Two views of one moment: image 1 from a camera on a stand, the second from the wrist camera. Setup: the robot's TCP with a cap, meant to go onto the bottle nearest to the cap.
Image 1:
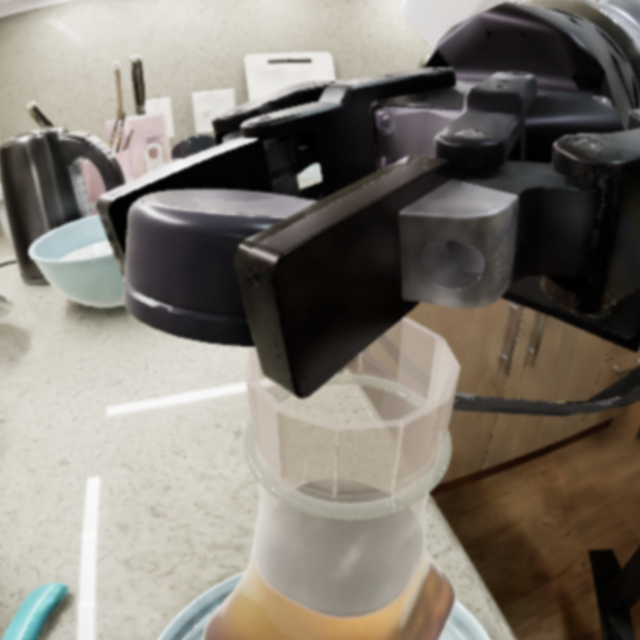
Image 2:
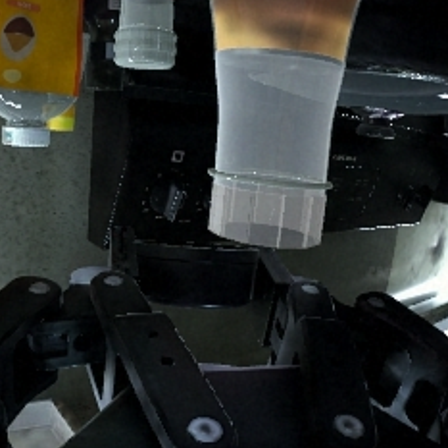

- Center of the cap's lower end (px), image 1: x=240, y=299
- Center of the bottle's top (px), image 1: x=352, y=358
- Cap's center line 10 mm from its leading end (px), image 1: x=244, y=245
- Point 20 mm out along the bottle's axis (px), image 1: x=355, y=242
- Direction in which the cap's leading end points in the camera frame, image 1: [-0.09, 0.91, 0.40]
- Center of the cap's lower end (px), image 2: x=194, y=244
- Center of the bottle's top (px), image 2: x=264, y=233
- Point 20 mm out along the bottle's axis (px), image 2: x=255, y=295
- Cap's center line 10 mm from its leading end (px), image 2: x=192, y=275
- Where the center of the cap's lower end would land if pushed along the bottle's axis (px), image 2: x=196, y=224
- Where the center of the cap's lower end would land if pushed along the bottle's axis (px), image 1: x=243, y=330
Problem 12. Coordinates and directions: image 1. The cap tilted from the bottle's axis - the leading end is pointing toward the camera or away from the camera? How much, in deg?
7° toward
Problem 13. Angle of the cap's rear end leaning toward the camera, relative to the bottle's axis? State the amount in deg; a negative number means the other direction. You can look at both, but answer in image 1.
-7
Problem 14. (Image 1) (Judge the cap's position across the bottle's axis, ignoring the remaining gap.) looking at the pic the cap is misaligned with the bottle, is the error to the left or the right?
to the left
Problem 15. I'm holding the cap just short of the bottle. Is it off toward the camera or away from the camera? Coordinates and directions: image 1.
It's off away from the camera.
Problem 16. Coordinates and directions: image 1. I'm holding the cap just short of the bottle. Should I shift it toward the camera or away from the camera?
I should shift it toward the camera.
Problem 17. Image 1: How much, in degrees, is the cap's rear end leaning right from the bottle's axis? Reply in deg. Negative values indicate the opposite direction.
9
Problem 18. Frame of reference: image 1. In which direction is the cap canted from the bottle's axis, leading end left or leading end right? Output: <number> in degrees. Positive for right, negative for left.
-9
